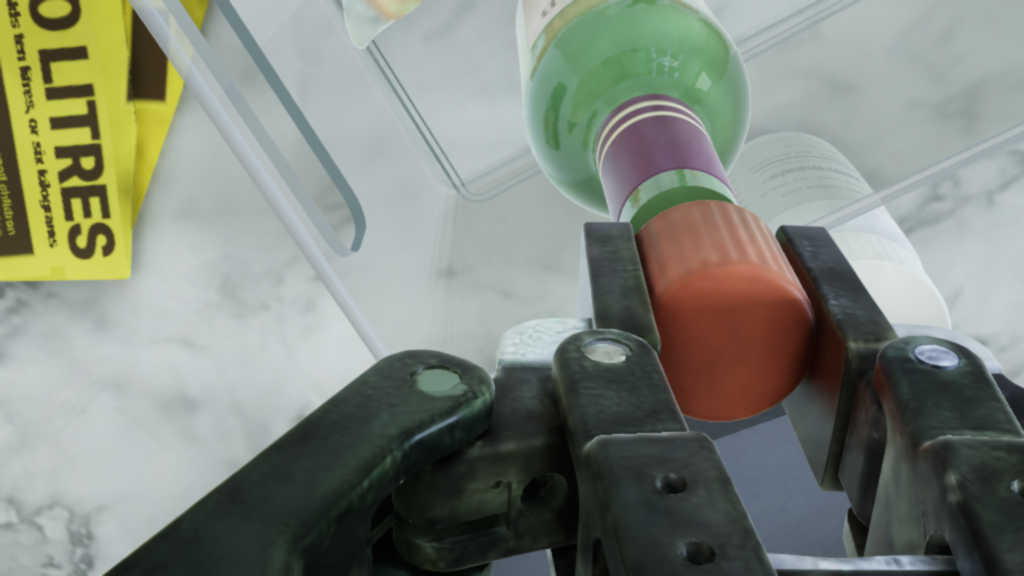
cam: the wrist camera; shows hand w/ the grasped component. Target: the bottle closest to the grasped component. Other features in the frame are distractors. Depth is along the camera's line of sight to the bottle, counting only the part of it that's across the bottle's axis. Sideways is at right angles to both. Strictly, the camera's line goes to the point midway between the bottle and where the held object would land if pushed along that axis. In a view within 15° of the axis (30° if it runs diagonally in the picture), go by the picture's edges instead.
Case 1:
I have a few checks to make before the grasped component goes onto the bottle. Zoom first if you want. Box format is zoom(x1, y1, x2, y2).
zoom(520, 90, 830, 400)
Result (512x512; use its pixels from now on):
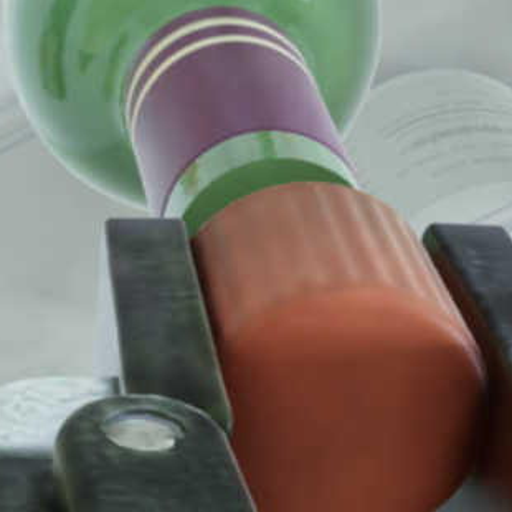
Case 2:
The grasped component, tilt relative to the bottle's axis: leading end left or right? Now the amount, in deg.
0°
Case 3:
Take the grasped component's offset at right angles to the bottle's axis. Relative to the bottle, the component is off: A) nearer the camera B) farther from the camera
A
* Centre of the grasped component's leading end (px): x=298, y=306
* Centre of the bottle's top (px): x=274, y=256
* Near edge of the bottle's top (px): x=240, y=164
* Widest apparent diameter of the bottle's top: 212 px
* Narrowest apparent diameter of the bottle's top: 188 px
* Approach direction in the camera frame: [-0.01, -0.43, 0.90]
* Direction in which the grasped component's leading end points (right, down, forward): [-0.01, -0.44, 0.90]
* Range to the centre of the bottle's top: 19.0 cm
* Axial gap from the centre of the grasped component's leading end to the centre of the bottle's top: 0.0204 m
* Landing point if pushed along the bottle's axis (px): x=266, y=217
